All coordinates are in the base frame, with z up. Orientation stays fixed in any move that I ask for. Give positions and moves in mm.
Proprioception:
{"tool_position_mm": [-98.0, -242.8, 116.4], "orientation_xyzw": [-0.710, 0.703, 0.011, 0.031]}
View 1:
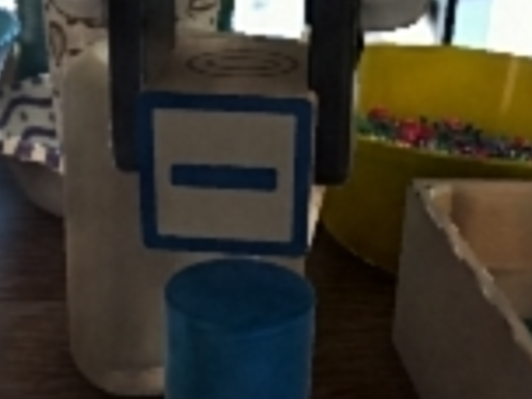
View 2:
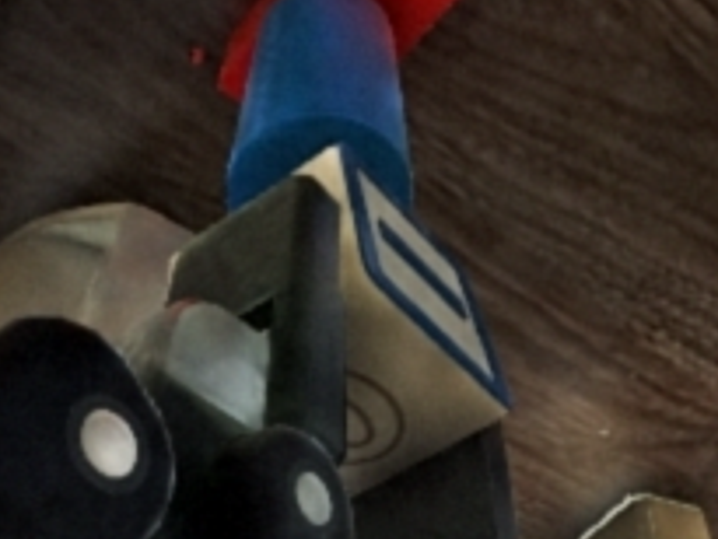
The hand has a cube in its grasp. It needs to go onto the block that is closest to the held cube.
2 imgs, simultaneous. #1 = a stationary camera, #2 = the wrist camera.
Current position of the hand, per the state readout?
[-98.0, -242.8, 116.4]
